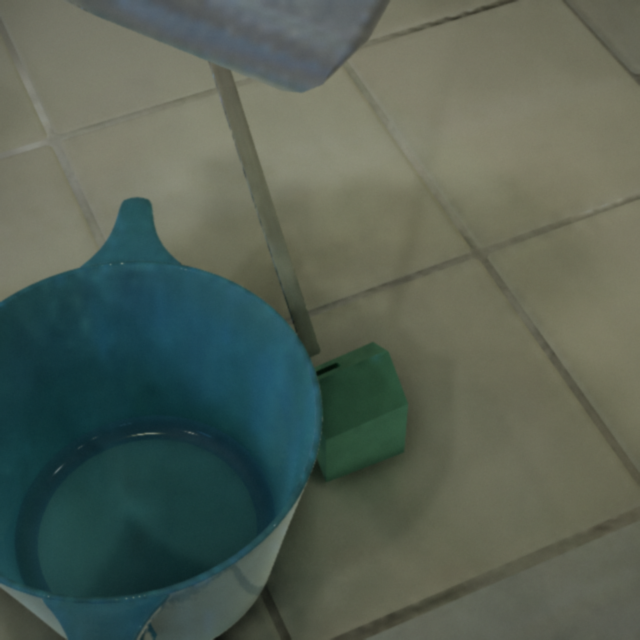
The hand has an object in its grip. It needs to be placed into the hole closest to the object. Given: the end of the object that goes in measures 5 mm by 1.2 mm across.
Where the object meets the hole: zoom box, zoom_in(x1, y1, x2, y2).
zoom_in(220, 270, 380, 430)
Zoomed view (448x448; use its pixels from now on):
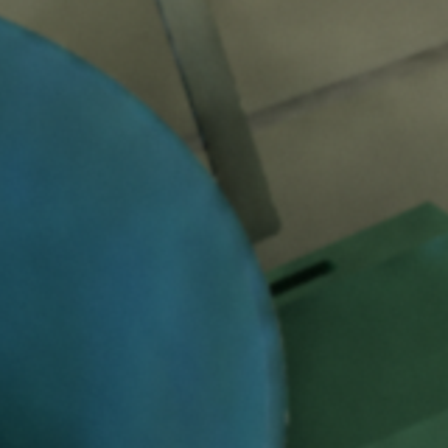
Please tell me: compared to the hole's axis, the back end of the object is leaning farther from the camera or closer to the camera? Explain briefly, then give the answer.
If it were straight, the object would be seen about 76° from end-on
It's seen about 68° from end-on
Its back end leans 76 - 68 = 8° closer to the camera, so its leading end points farther from the camera
Answer: closer
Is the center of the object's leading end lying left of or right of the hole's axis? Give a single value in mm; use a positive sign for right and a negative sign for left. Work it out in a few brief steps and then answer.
Leading end at (260, 239), hole at (293, 280)
Gap along the axis ≈ 5.4 mm
Pushed straight in, it lands at (279, 288)
Its miss has a component of 16.0 px left
Scale that way ≈ 10.09 px/mm
Offset = 16.0 / 10.09 = 1.6 mm
Answer: -1.6
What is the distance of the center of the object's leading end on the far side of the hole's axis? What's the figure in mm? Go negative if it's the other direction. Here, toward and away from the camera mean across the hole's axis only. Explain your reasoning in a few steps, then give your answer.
Leading end at (260, 239), hole at (293, 280)
Gap along the axis ≈ 5.4 mm
Pushed straight in, it lands at (279, 288)
Its miss has a component of 2.1 px closer to the camera
Scale that way ≈ 2.63 px/mm
Offset = 2.1 / 2.63 = 0.8 mm
Answer: -0.8
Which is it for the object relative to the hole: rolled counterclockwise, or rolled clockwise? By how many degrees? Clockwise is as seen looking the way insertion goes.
counterclockwise, 7°
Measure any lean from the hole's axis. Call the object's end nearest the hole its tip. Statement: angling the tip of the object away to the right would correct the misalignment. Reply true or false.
true
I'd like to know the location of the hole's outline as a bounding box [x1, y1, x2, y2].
[247, 258, 339, 303]
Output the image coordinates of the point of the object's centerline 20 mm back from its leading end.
(202, 55)
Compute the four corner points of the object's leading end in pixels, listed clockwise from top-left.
(236, 246), (279, 228), (284, 231), (240, 250)
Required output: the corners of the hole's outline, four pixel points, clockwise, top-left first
(247, 293), (327, 258), (339, 268), (259, 303)
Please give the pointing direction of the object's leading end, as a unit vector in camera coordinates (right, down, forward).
[0.28, 0.90, 0.34]
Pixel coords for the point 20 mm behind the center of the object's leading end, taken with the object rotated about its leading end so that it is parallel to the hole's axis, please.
(187, 53)
